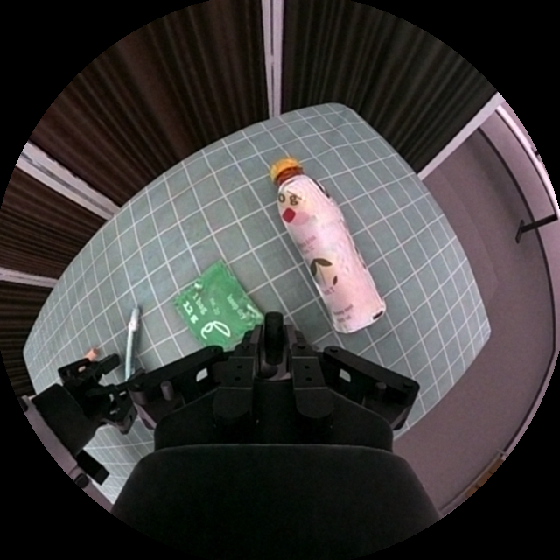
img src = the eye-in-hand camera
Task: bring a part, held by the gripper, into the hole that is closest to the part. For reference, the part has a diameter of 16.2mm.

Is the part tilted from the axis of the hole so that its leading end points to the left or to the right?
left
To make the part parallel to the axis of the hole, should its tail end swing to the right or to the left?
left
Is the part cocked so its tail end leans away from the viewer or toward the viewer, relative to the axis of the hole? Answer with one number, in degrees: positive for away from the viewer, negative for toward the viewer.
9
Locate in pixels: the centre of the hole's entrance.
(265, 369)
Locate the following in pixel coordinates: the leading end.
(273, 359)
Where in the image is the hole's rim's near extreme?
(266, 379)
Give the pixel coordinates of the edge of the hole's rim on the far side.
(265, 360)
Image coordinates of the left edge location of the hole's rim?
(253, 370)
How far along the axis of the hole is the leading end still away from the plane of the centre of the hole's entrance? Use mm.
14 mm
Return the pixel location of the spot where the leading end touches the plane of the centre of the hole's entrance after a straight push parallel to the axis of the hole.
(274, 369)
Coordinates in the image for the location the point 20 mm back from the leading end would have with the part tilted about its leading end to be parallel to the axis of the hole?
(273, 342)
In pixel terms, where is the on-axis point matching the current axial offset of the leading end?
(264, 359)
